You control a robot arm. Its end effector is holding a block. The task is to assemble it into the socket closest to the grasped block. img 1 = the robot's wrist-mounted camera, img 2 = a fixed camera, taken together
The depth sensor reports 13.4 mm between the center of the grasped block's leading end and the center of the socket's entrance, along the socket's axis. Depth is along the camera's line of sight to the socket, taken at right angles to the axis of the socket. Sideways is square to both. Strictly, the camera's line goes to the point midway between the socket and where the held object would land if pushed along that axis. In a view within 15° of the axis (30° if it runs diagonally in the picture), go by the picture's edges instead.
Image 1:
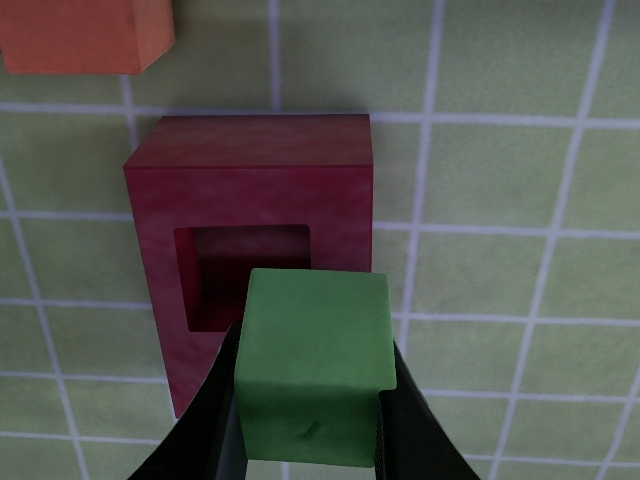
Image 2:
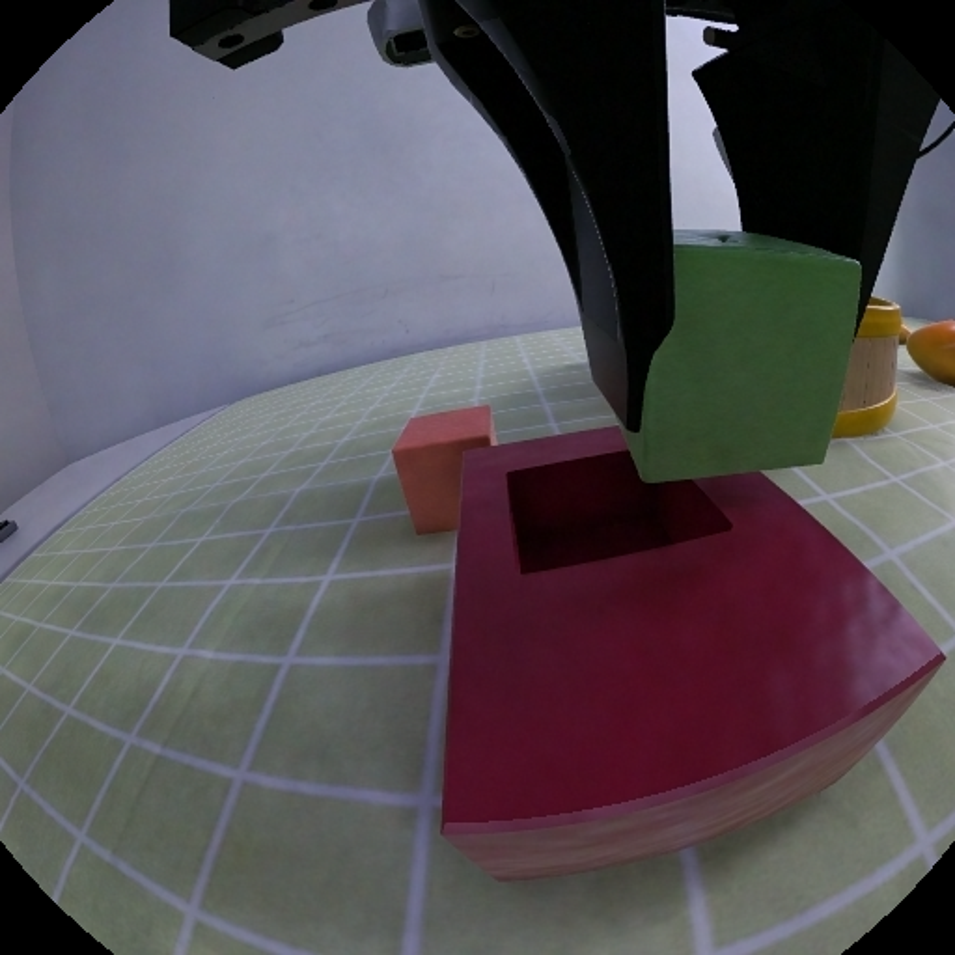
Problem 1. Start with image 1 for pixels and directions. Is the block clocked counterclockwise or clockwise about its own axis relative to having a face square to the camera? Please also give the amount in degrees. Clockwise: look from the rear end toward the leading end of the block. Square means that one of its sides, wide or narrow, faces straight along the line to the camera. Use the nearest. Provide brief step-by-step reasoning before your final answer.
Across its leading end, its midline runs from (249, 312) to (379, 321)
Square to the camera, that would run from (249, 314) to (379, 318)
So it's rolled about 3° clockwise
=> Clockwise, 3 deg
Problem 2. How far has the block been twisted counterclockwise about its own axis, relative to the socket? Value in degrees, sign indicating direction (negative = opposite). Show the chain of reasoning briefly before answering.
Across its leading end, its midline runs from (249, 312) to (379, 321)
Matched to the socket, that would run from (250, 317) to (380, 316)
So it's rolled about 6° clockwise
=> -6
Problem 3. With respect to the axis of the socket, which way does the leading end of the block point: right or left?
Left
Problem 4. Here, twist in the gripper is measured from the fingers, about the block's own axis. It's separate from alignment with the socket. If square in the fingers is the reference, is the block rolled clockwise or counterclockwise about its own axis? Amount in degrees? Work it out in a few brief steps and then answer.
Across its leading end, its midline runs from (249, 312) to (379, 321)
Square in the fingers, that would run from (250, 317) to (380, 315)
So it's rolled about 7° clockwise
=> Clockwise, 7 deg
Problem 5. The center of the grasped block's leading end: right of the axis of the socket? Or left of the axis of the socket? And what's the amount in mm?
Right, 20.9 mm
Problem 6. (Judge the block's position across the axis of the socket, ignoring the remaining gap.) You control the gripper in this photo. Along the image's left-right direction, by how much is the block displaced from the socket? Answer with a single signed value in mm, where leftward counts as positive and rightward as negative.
-20.9 mm
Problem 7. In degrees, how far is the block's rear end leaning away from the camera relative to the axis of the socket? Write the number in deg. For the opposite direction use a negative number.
8
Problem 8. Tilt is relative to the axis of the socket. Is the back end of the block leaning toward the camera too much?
No
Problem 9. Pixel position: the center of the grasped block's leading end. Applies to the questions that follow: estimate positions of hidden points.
(314, 316)
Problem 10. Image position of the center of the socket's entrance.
(245, 281)
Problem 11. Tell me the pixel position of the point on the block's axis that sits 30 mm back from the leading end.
(311, 410)
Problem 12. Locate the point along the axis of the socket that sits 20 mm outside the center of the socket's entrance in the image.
(234, 325)
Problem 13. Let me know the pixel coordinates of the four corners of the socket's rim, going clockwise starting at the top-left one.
(170, 224), (309, 224), (313, 332), (189, 331)
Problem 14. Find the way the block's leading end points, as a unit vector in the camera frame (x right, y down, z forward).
[0.02, -0.63, 0.78]
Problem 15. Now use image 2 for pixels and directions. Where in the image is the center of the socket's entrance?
(604, 495)
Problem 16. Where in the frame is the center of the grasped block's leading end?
(706, 421)
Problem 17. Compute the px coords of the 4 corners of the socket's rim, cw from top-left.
(502, 470), (657, 444), (738, 529), (516, 575)
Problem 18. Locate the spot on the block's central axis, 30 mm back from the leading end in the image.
(715, 259)
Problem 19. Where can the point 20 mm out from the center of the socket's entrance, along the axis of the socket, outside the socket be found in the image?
(598, 397)
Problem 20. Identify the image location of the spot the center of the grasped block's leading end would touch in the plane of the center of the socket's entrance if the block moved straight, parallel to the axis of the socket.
(703, 483)
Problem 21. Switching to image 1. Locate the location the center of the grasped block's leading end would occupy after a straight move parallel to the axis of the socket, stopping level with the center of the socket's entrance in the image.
(317, 288)
